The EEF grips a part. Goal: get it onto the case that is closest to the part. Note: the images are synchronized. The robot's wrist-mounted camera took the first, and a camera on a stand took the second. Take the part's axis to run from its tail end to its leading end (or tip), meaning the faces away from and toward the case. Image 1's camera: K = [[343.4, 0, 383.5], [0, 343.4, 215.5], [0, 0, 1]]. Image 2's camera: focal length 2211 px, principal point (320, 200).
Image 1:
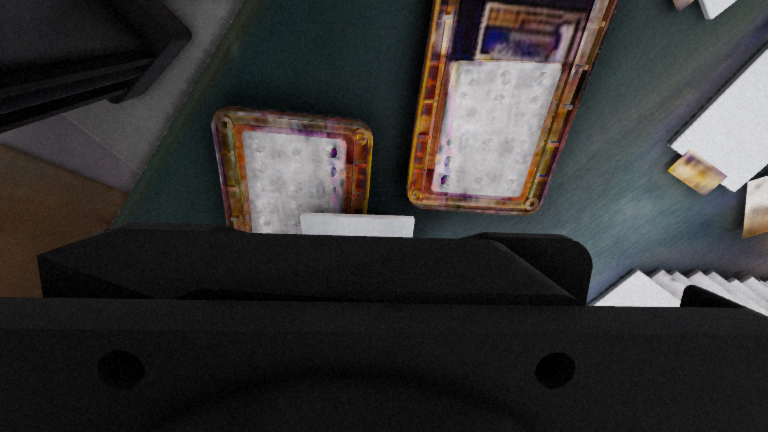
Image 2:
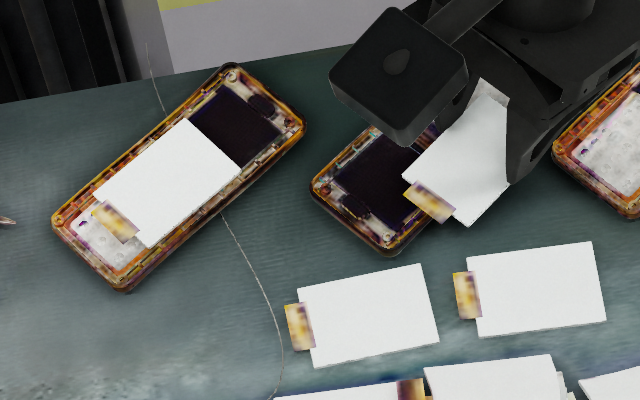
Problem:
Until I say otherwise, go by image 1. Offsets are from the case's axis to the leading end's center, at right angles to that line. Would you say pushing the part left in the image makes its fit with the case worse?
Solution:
No
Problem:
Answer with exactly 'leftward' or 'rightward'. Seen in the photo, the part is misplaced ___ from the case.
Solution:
rightward
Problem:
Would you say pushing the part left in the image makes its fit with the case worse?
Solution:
No
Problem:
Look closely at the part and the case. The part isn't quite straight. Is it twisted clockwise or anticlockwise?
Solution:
anticlockwise
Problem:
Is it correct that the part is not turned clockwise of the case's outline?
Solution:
Yes
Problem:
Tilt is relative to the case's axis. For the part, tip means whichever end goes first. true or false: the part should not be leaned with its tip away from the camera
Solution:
false
